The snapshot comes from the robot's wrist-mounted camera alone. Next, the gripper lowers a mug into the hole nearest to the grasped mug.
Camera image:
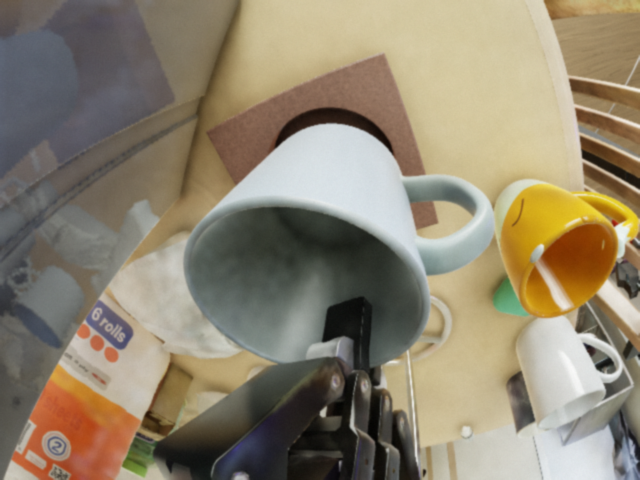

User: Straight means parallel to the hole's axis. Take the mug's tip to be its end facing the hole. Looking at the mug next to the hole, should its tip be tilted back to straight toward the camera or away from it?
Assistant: Its tip should be tilted back away from the camera.

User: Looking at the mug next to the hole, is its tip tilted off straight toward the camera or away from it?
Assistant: Its tip is tilted off toward the camera.

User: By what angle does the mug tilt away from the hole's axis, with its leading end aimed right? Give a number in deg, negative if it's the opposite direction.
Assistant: 4

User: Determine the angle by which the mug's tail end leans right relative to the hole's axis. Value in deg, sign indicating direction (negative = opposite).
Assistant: -4
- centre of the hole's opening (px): (331, 173)
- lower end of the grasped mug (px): (334, 189)
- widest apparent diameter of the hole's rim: 131 px
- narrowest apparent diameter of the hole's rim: 121 px
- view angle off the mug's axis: 29°
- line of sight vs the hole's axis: 21°
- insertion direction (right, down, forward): [0.10, -0.55, 0.83]
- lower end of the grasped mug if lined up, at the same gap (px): (327, 188)
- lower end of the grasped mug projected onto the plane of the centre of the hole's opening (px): (337, 173)
